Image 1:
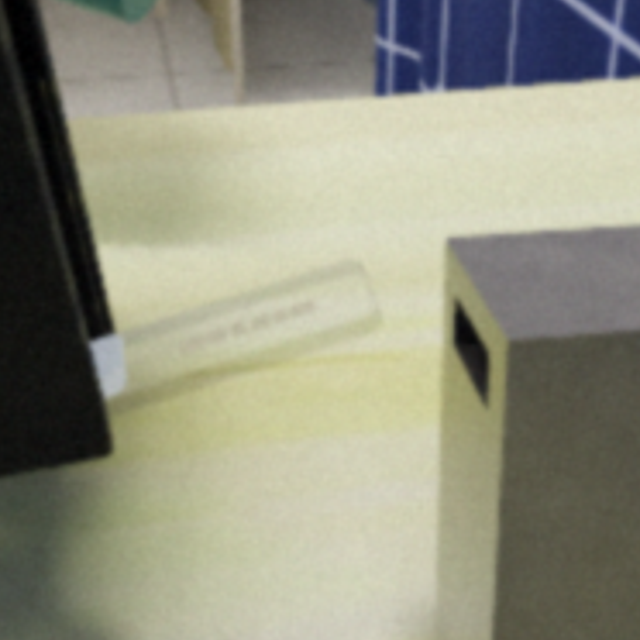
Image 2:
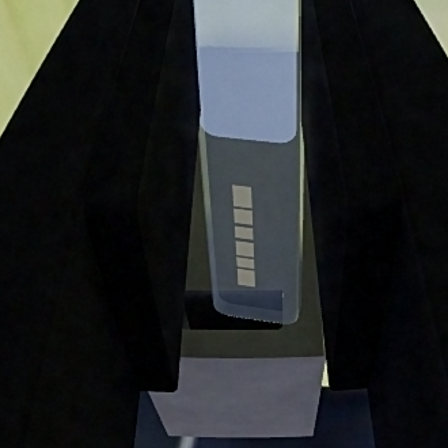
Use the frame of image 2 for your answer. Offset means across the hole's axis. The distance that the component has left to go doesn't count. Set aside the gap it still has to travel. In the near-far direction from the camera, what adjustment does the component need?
Move it farther from the camera.
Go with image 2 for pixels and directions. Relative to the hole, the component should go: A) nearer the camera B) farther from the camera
B
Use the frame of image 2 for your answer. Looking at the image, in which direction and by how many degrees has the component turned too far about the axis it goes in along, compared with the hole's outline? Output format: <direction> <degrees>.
clockwise 13
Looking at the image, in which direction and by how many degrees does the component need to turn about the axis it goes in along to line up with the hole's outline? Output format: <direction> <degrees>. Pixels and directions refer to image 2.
counterclockwise 13
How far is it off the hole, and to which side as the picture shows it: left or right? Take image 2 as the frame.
4 mm to the right
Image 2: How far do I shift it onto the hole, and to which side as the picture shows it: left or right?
4 mm to the left
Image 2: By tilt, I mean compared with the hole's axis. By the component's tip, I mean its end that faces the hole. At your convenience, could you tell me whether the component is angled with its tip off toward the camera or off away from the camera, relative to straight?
Toward
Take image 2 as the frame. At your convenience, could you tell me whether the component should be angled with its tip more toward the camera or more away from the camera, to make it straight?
Away
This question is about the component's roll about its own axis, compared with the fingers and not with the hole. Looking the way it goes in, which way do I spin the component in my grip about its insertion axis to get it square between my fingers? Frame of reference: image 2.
Counterclockwise
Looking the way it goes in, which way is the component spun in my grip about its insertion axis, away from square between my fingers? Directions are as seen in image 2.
Clockwise
